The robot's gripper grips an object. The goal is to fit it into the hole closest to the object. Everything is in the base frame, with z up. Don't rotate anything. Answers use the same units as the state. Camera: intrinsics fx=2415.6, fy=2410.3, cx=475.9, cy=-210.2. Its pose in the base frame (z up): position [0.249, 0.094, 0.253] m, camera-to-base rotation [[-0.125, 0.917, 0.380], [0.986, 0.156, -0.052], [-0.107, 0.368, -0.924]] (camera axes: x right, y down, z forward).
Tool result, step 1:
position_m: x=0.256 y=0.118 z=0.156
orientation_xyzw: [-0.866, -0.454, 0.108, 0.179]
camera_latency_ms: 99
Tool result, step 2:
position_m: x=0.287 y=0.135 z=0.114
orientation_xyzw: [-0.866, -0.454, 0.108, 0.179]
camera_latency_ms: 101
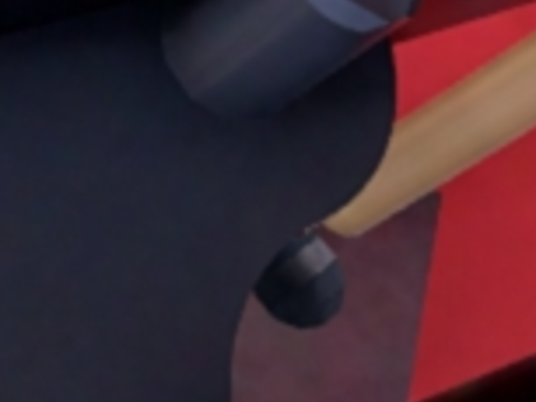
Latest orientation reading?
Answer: [-0.866, -0.454, 0.108, 0.179]
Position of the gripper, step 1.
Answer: x=0.256 y=0.118 z=0.156
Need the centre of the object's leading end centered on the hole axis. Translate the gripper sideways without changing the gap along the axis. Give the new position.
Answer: x=0.289 y=0.134 z=0.121
